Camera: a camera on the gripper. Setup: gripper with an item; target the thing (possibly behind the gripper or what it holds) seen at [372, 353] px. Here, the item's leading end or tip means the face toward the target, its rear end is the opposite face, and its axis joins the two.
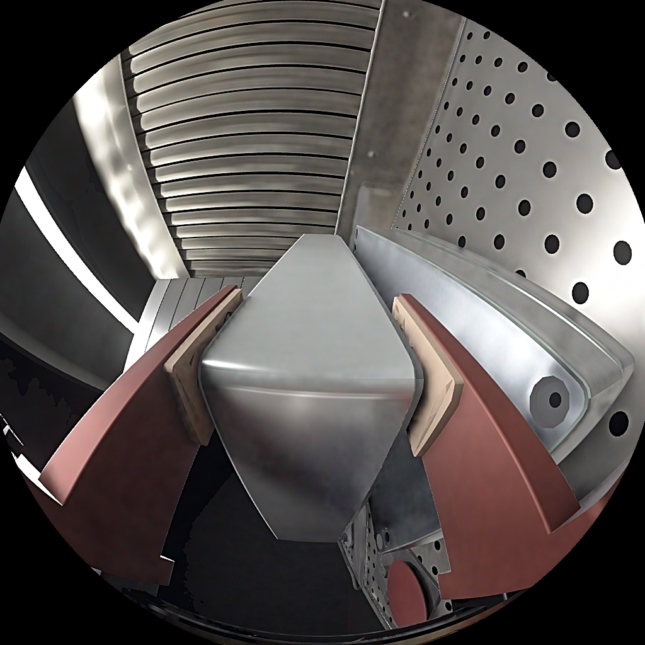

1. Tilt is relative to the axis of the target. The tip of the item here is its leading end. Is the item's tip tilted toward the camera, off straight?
Yes.

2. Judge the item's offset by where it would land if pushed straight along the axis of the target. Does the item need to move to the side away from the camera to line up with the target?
No

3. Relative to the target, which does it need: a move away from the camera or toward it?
toward
